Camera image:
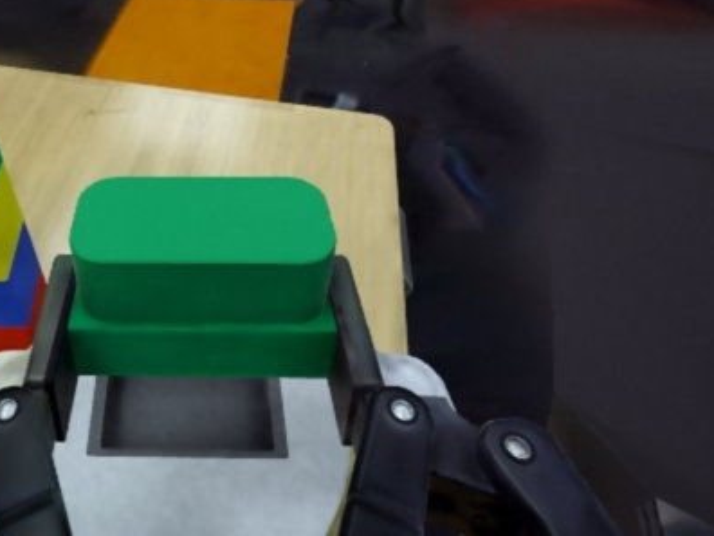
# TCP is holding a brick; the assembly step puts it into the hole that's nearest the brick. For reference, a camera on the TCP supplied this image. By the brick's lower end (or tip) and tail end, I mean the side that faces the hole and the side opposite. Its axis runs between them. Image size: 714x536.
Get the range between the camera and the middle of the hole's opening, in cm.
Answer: 25.2 cm

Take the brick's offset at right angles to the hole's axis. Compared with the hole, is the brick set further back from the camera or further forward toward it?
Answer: Further forward

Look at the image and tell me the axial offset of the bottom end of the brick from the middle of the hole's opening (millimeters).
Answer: 92.6 mm

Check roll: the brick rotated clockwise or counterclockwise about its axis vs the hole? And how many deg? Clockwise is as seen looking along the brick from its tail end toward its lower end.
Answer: 0°

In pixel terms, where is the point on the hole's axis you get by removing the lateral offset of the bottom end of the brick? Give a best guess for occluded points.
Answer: [180, 274]

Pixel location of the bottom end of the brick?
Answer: [201, 322]

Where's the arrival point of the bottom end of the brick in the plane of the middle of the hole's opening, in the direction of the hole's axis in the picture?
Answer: [202, 442]

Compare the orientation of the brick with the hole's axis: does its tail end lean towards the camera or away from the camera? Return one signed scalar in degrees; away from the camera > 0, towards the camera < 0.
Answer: +9

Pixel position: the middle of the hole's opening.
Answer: [187, 401]

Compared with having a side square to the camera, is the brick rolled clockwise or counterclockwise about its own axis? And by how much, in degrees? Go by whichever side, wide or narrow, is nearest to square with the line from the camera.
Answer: 0°
